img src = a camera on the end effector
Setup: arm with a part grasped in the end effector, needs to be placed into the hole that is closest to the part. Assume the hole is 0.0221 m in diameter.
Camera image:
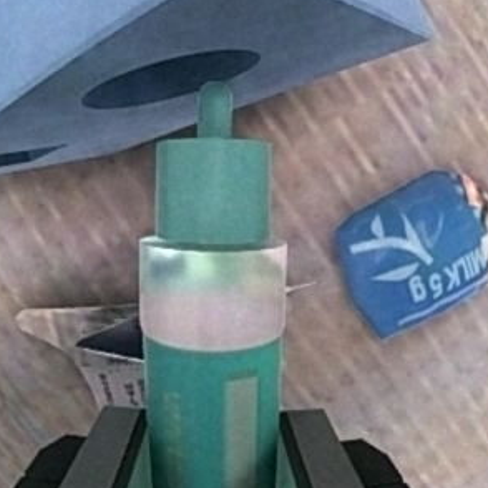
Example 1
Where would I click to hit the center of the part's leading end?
(215, 80)
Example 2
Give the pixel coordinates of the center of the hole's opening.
(171, 82)
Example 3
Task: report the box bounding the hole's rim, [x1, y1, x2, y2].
[81, 49, 259, 109]
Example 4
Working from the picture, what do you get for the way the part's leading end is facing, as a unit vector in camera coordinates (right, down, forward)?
[0.01, -0.99, 0.10]
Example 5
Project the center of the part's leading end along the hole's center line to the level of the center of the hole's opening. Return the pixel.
(213, 71)
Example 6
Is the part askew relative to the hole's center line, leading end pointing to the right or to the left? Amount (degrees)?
Right, 16 degrees
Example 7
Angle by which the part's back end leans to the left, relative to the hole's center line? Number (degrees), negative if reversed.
16
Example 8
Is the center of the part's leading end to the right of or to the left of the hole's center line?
Right
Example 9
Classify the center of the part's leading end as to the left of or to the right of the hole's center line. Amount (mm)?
Right, 5 mm
